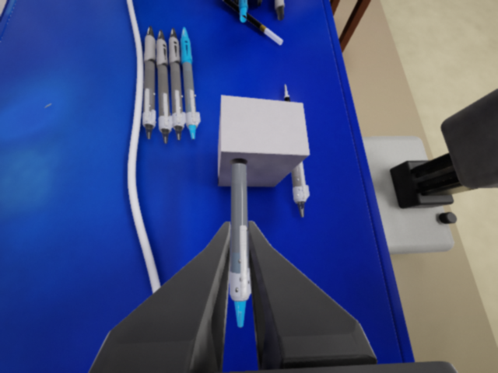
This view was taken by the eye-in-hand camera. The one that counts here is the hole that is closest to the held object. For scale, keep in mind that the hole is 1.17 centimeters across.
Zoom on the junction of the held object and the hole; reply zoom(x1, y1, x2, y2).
zoom(200, 120, 300, 220)
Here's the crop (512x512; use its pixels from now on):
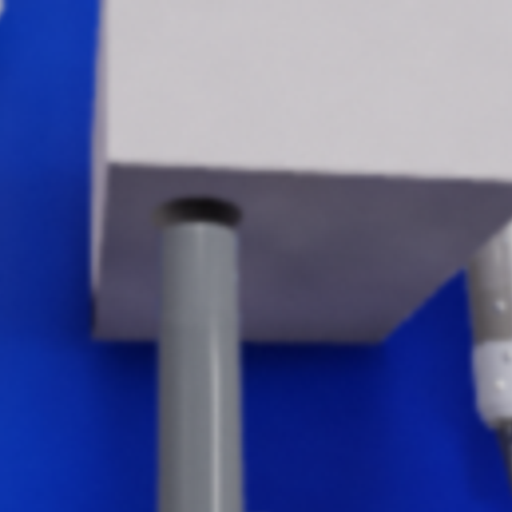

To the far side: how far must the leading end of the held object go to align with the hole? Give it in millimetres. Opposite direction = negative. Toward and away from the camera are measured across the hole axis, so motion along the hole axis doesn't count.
-3
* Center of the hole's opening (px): (196,216)
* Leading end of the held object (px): (197,236)
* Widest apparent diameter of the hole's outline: 94 px
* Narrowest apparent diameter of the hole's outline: 37 px
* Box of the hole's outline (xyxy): [149, 197, 243, 234]
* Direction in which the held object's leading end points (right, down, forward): [-0.03, -0.97, 0.26]
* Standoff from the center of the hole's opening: 2 mm
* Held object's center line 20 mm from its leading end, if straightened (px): (201,389)
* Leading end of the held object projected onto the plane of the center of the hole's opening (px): (197,224)
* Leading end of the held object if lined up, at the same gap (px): (196,228)
